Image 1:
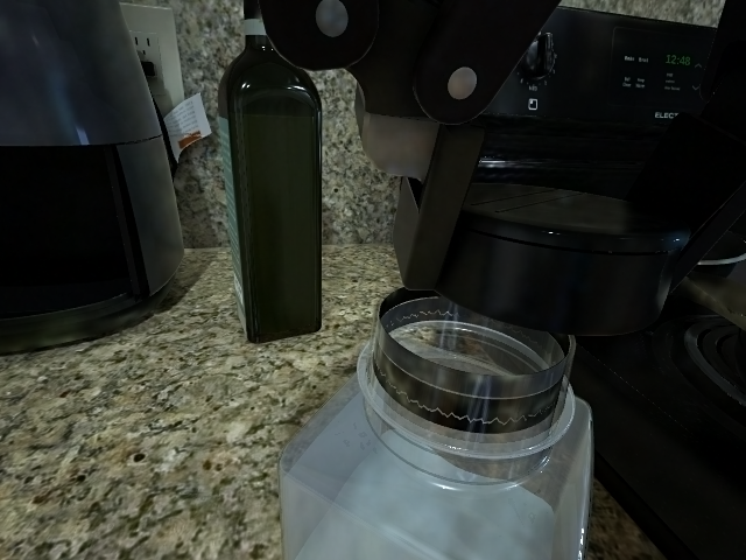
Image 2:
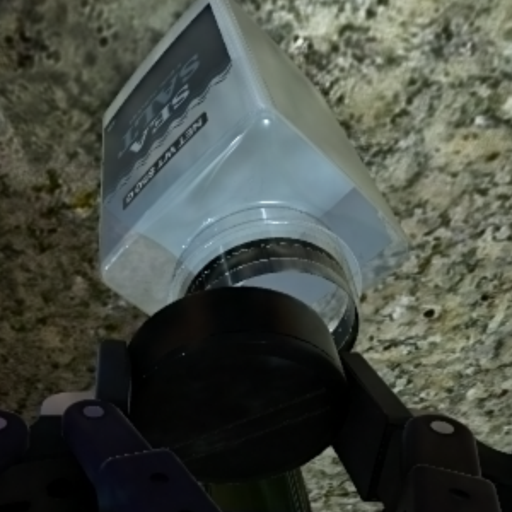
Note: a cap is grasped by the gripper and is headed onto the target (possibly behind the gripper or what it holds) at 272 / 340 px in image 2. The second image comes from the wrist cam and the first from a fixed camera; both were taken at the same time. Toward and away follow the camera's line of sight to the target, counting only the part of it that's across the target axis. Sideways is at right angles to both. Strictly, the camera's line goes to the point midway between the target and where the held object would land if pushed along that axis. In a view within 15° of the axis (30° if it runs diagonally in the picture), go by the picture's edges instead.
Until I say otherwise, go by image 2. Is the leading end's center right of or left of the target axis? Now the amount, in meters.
Left, 0.0133 m
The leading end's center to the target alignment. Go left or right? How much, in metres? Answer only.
Right, 0.0133 m
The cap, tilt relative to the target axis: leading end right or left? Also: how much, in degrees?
Right, 1°
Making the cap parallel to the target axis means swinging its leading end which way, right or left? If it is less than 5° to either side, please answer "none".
none
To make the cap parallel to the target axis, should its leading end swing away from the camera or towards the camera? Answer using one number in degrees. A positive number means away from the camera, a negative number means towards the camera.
1
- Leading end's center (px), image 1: (528, 280)
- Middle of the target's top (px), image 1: (470, 318)
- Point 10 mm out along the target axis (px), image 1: (477, 281)
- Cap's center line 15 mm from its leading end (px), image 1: (542, 220)
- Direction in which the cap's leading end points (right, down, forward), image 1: [-0.06, 0.92, 0.38]
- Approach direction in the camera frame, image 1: [-0.06, 0.91, 0.41]
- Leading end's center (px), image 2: (226, 366)
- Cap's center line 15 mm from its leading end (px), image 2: (232, 409)
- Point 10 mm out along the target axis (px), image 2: (278, 365)
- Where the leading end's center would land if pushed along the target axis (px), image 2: (221, 341)
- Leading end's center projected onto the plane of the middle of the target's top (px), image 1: (519, 315)
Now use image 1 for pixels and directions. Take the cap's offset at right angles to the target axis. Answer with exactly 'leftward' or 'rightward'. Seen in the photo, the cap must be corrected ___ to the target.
leftward
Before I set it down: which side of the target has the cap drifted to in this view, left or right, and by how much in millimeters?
Right, 11.6 millimeters
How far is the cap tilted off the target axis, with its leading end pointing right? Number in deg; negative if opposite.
0
